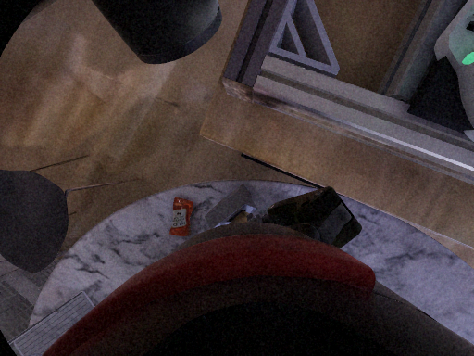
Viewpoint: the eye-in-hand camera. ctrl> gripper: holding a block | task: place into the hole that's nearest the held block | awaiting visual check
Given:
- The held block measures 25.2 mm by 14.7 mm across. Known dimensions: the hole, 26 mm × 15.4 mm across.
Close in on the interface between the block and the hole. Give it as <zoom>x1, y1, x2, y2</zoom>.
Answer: <zoom>180, 180, 280, 280</zoom>
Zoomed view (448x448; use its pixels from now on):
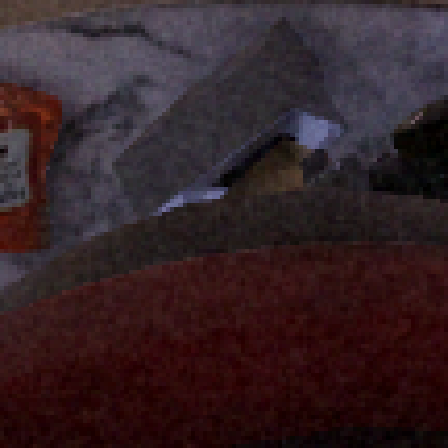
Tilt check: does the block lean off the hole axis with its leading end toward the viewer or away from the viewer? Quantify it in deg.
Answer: 17° away
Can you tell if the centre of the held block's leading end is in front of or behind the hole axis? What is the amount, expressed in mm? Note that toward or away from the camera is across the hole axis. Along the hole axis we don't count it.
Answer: Hard to tell from this view: probably between 16.0 mm in front and 4.0 mm behind. I'd look again from closer, or from another side.
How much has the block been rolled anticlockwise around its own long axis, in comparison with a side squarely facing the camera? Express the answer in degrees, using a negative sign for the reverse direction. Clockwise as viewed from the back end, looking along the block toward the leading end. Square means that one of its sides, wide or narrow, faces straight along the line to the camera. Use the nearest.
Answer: +22
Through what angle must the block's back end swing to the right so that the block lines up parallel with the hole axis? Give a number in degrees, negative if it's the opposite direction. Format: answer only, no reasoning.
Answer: +1
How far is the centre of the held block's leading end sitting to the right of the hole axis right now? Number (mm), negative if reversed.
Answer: +1.6
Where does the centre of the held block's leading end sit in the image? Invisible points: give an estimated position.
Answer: [266, 173]
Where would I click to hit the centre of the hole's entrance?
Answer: [252, 162]
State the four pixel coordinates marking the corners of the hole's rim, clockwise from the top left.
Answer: [204, 188], [280, 132], [298, 137], [227, 189]
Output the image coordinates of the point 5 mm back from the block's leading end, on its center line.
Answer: [274, 188]
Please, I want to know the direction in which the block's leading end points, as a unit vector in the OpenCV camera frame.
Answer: [-0.43, -0.59, 0.68]
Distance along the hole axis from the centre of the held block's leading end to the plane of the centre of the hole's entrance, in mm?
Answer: 4.7 mm
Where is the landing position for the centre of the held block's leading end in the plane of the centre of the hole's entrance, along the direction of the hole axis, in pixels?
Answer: [257, 158]
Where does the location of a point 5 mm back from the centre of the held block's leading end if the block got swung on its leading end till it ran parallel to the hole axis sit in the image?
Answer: [275, 189]
